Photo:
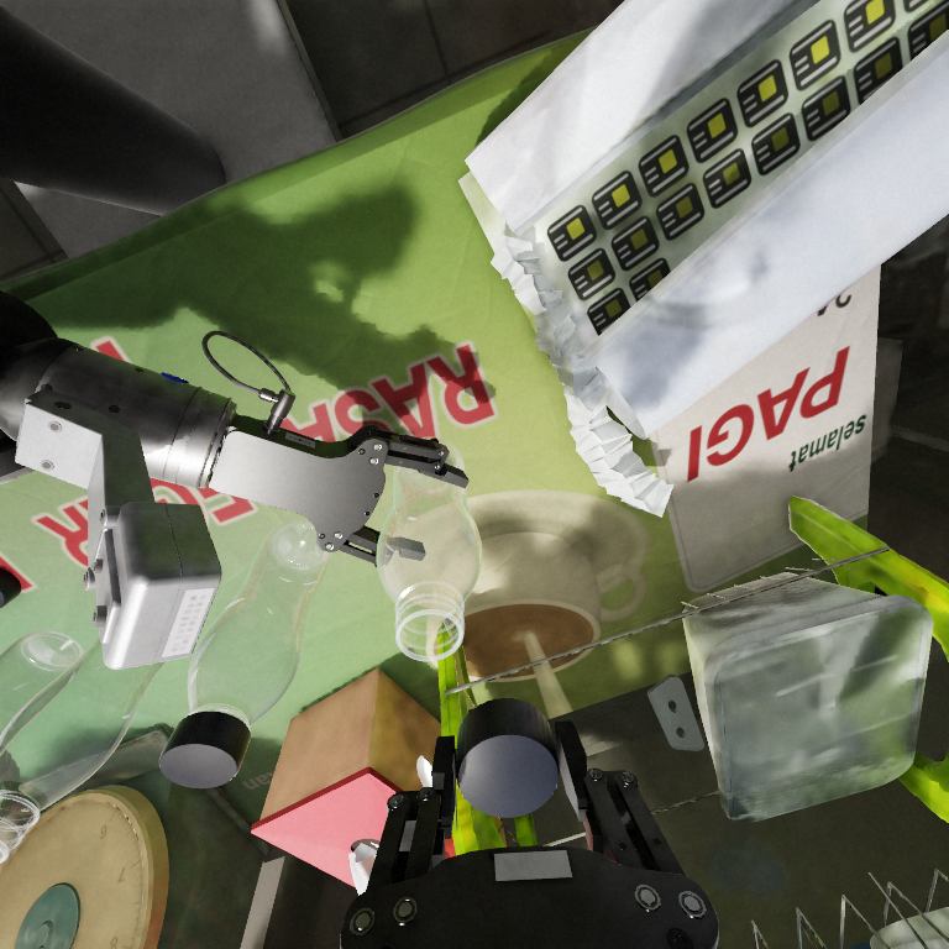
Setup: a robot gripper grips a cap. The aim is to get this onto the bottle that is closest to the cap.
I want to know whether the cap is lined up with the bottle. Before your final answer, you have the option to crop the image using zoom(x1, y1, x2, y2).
zoom(370, 550, 690, 870)
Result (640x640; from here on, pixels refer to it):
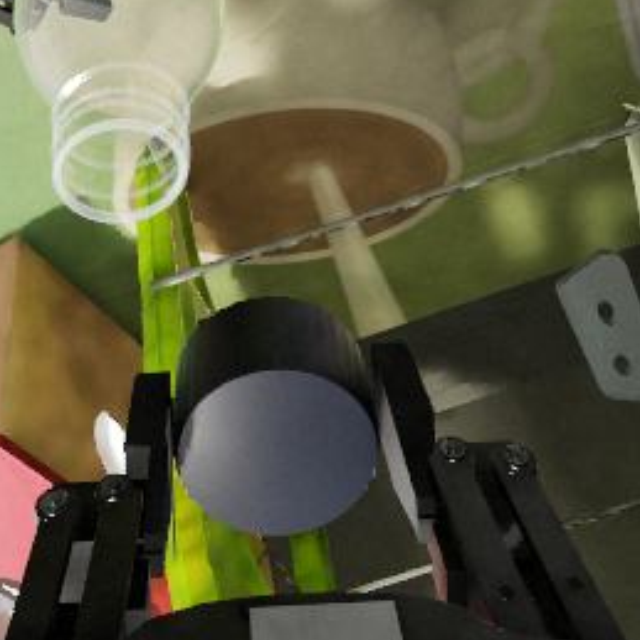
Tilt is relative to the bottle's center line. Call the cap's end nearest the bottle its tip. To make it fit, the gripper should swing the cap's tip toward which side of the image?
Left
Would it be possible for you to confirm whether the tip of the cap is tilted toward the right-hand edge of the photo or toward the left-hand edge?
It is tilted toward the right-hand edge.
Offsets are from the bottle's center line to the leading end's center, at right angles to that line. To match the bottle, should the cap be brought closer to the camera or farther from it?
Closer
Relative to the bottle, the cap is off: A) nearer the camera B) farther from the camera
B
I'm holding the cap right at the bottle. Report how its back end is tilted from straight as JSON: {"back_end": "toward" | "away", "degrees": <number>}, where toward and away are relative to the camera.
{"back_end": "toward", "degrees": 13}
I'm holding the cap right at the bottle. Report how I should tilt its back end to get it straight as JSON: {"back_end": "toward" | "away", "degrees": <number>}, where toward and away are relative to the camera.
{"back_end": "away", "degrees": 13}
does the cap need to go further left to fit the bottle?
yes
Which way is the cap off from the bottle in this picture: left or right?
right
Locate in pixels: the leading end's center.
(269, 378)
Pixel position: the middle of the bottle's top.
(121, 175)
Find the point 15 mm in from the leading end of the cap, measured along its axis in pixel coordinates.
(276, 441)
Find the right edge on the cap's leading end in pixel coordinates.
(364, 371)
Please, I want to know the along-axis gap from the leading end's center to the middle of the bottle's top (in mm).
42.4 mm
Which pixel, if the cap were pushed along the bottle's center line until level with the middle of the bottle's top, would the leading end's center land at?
(242, 216)
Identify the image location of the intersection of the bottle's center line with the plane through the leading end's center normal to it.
(122, 338)
